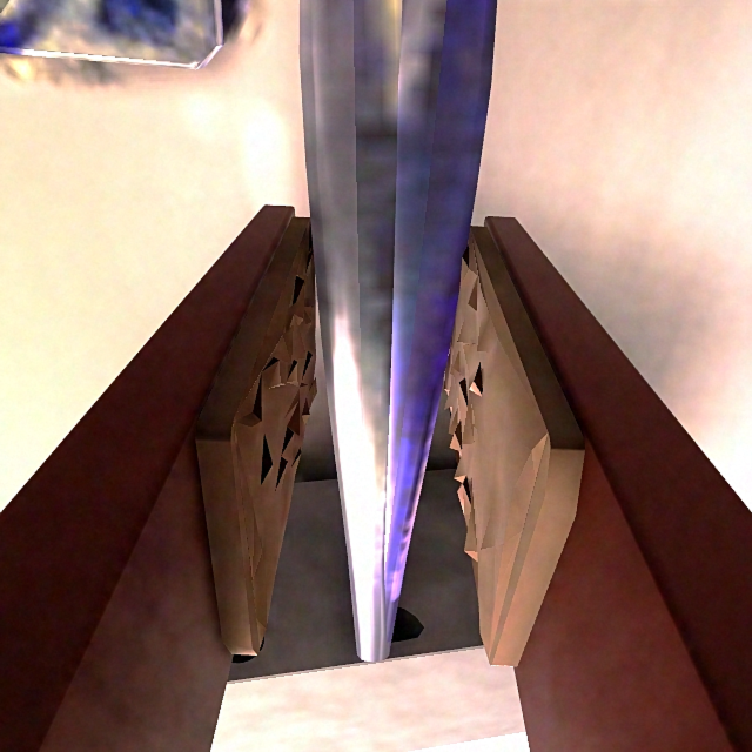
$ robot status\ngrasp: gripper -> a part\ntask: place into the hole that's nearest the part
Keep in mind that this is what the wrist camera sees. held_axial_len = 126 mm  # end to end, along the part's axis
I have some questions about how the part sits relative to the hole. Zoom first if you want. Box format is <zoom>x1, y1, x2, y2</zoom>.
<zoom>280, 542, 490, 752</zoom>
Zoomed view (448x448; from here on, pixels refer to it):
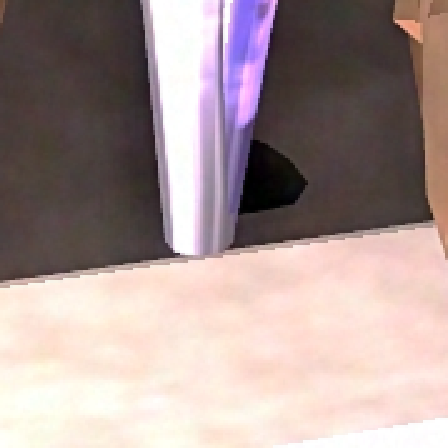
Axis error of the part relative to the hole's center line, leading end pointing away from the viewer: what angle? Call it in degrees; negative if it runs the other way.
1.2
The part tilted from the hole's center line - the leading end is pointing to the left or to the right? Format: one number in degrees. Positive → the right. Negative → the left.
0.5
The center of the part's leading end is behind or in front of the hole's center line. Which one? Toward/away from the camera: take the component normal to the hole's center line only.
In front
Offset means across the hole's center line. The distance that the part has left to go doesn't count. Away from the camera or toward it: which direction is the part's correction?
Away from the camera.
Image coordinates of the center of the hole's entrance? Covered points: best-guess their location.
[233, 171]
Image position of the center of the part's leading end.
[199, 239]
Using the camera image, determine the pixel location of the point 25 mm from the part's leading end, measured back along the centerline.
[205, 51]
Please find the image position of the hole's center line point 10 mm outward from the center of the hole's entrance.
[238, 102]
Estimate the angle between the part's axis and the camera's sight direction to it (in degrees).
31.0 deg
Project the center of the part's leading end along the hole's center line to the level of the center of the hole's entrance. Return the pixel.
[198, 251]
